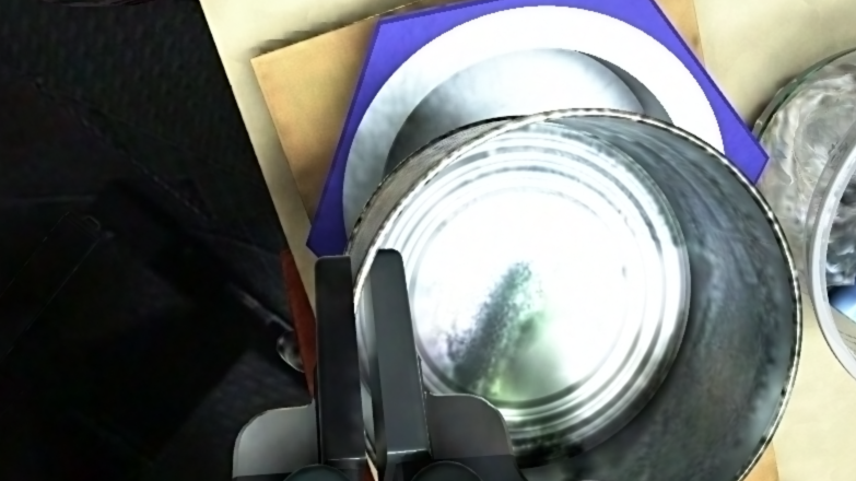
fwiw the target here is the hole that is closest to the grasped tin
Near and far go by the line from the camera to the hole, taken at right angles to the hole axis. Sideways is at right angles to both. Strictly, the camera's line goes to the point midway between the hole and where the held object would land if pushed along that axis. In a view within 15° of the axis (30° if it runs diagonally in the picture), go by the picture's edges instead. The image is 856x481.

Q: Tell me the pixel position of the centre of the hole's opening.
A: [532, 202]
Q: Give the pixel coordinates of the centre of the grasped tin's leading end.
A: [518, 296]
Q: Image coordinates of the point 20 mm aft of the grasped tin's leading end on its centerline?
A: [550, 321]
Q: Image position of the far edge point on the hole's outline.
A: [599, 322]
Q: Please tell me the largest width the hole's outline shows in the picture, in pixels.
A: 312
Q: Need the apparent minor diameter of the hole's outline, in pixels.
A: 287
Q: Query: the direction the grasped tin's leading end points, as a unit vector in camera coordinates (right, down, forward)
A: [-0.12, -0.11, 0.99]
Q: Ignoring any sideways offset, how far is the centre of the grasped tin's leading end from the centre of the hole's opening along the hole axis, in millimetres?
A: 37 mm
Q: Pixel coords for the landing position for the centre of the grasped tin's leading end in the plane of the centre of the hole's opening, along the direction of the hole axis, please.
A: [493, 241]
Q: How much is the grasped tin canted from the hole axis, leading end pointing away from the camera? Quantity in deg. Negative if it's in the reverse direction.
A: 5
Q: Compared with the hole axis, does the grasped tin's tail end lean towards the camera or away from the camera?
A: Towards
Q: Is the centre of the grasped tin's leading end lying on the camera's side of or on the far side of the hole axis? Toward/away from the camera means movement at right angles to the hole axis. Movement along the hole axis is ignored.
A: Far side
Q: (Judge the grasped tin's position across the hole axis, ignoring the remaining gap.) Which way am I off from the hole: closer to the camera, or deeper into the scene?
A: Deeper into the scene.
